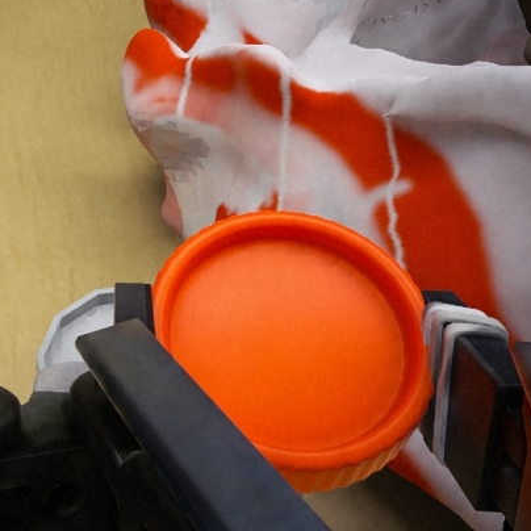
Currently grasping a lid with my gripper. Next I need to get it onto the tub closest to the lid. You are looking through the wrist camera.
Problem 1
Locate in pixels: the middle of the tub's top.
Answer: (145, 366)
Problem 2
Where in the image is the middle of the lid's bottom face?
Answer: (280, 353)
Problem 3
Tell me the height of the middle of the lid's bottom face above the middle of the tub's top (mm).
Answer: 23.2 mm
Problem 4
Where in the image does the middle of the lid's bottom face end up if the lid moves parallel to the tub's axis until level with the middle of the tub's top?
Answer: (253, 422)
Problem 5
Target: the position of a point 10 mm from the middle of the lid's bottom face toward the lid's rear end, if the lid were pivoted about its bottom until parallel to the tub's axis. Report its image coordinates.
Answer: (293, 318)
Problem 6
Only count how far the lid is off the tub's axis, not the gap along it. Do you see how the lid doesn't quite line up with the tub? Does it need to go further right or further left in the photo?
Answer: It needs to go further left.
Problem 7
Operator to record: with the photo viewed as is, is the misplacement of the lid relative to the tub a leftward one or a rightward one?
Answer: Rightward
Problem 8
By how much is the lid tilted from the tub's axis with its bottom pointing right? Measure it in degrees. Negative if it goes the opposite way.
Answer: 1
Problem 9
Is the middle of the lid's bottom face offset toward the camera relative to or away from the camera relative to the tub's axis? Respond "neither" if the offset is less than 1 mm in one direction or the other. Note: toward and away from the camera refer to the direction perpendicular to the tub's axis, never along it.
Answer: toward
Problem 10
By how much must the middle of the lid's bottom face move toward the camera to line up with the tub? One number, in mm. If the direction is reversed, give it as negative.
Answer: -4.9
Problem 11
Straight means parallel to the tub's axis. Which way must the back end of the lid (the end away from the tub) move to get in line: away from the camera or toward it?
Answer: Away from the camera
